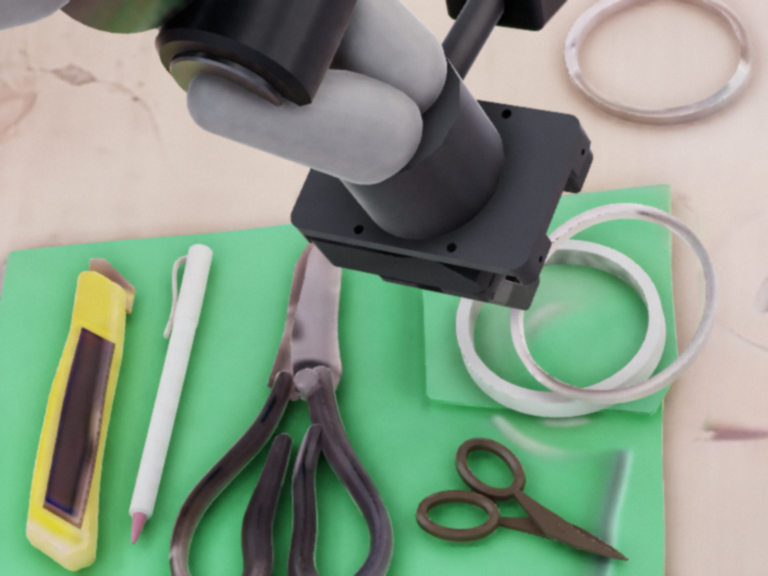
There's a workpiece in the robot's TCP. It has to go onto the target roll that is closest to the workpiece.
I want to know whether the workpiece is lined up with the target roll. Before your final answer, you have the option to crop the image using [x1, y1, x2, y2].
[310, 110, 760, 560]
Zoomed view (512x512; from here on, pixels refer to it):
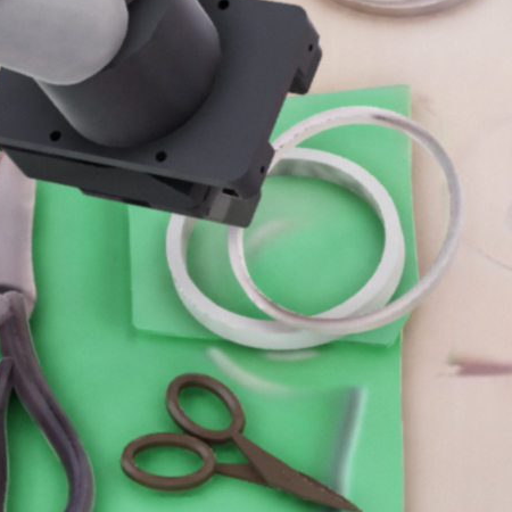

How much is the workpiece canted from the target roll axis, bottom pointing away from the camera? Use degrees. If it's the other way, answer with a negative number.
19.9

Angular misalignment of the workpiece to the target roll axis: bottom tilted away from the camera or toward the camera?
away

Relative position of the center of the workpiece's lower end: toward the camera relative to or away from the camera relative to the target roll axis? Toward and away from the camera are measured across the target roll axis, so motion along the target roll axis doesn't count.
toward

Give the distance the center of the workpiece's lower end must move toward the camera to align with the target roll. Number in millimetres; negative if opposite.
-13.0
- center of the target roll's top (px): (281, 236)
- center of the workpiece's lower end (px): (347, 226)
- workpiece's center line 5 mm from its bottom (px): (342, 222)
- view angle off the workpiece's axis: 25.8°
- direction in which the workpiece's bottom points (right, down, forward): [0.41, 0.30, 0.86]
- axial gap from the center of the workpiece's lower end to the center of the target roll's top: 18.3 mm
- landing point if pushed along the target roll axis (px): (349, 259)
